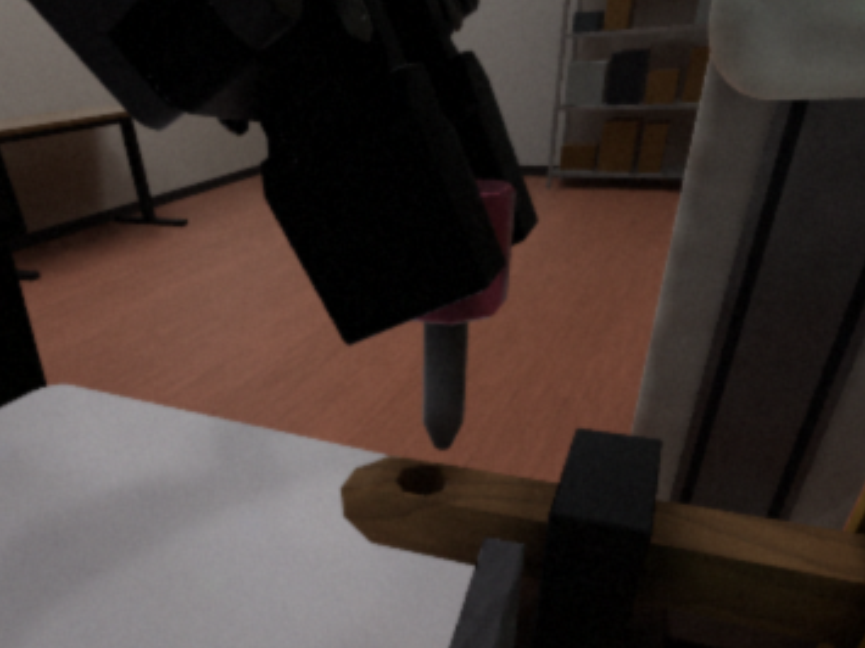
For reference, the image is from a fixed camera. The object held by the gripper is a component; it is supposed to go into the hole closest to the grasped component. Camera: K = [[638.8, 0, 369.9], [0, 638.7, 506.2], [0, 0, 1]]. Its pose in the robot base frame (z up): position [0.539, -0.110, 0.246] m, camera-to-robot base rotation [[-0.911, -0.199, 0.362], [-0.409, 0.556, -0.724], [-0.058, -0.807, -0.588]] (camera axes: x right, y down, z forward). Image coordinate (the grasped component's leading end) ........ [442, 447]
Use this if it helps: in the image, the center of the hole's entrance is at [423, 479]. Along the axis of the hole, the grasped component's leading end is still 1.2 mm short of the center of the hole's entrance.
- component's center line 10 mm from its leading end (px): [444, 378]
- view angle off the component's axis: 60°
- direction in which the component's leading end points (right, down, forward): [0.04, 0.82, 0.57]
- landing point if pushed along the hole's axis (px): [442, 455]
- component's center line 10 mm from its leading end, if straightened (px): [443, 379]
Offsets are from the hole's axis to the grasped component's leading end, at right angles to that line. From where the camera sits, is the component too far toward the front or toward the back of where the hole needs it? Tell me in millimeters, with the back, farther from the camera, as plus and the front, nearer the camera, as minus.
+5.9 mm
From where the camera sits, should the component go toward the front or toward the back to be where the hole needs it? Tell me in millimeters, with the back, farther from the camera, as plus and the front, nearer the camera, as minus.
-5.9 mm
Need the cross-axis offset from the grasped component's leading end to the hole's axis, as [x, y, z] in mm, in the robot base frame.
[0.4, 6.4, 0.0]
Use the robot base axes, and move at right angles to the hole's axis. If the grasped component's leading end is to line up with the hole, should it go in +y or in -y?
+y
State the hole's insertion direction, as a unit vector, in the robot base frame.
[0.00, 0.00, -1.00]
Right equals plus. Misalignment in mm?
2.5 mm
